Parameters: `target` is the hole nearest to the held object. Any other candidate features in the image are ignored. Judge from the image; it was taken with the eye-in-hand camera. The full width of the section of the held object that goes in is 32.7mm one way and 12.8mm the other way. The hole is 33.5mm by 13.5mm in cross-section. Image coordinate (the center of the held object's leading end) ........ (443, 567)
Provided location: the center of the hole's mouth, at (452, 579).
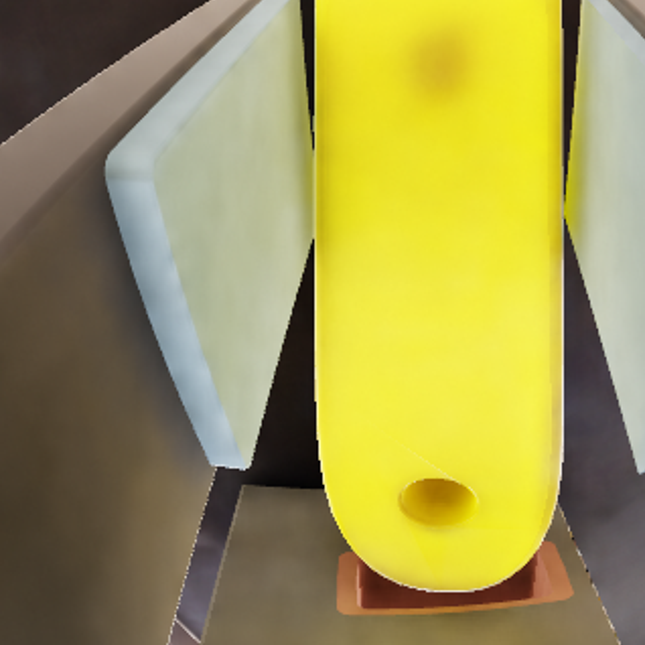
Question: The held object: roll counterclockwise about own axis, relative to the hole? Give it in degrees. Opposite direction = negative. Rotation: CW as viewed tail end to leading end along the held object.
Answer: -10
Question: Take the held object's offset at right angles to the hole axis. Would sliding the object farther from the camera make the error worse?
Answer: No
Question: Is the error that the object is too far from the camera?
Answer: No
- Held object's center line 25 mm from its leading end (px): (442, 475)
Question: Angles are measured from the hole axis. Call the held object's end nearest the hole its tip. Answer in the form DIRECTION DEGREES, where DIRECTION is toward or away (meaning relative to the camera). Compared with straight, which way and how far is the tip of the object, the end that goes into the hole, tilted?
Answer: away 7
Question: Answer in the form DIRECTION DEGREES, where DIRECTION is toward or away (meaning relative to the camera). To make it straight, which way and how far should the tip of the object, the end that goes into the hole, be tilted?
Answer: toward 7
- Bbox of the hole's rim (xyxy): [356, 546, 555, 609]
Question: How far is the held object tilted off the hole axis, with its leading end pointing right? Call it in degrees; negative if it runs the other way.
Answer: +1
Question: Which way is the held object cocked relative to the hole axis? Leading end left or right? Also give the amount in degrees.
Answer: 1 degree right
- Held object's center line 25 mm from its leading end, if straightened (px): (445, 463)
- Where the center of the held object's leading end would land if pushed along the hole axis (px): (443, 582)
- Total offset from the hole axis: 1.9 mm
